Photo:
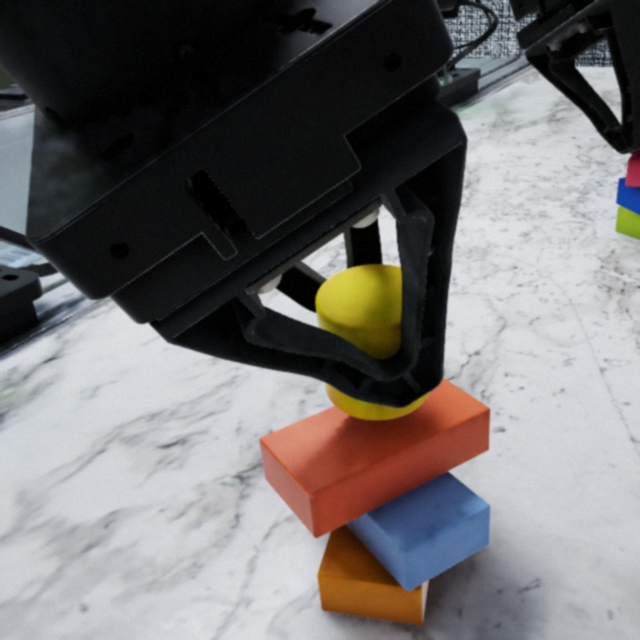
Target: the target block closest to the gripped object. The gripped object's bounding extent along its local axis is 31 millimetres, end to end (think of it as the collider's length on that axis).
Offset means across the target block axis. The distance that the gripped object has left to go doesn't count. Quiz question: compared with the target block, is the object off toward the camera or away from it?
Away from it

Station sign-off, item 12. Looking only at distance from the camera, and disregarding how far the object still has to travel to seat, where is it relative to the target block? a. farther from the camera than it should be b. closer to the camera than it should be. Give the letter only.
a

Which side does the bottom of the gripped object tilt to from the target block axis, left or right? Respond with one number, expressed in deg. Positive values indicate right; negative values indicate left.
-0.3

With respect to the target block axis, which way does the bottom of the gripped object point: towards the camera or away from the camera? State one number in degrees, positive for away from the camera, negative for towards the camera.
8.4

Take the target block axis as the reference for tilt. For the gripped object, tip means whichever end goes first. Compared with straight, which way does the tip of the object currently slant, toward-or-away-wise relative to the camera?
Away from the camera

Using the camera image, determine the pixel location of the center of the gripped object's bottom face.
(378, 384)

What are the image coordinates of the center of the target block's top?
(375, 422)

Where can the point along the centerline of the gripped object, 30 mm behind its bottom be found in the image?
(373, 296)

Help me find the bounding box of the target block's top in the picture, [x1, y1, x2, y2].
[257, 365, 492, 496]

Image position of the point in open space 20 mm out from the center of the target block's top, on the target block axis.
(371, 362)

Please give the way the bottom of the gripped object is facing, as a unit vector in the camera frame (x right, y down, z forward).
[0.09, 0.80, 0.59]

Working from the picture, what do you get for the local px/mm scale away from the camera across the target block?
2.1

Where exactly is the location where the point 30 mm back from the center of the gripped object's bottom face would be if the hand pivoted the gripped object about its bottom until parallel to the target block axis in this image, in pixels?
(372, 288)

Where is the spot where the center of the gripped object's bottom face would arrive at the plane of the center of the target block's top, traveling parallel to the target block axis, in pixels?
(379, 413)

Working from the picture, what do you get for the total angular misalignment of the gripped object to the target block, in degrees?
8.4°
